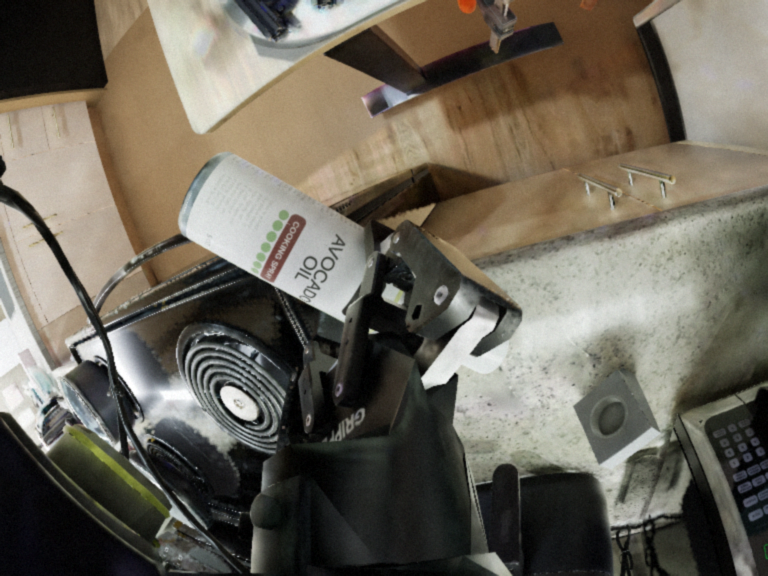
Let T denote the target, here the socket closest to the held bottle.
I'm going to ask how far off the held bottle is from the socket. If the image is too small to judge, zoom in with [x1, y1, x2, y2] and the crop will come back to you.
[320, 196, 700, 576]
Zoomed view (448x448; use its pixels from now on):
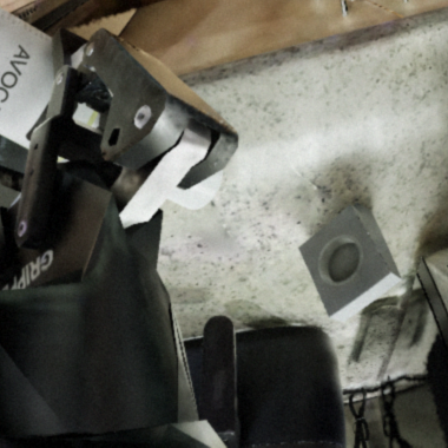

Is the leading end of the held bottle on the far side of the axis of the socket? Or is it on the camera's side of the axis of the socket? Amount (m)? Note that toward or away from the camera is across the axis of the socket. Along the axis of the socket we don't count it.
far side, 0.0148 m

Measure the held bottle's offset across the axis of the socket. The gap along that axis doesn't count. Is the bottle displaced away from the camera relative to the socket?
Yes

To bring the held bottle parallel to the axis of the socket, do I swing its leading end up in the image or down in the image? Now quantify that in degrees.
down, 0.2°
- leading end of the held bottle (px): [203, 183]
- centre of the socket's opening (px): [339, 259]
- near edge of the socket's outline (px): [356, 269]
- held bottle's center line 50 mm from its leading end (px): [138, 148]
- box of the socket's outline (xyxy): [320, 238, 359, 282]
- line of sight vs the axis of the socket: 29.2°
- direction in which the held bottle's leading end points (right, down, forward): [0.83, 0.47, 0.30]
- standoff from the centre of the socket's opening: 0.1609 m
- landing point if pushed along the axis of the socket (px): [327, 253]
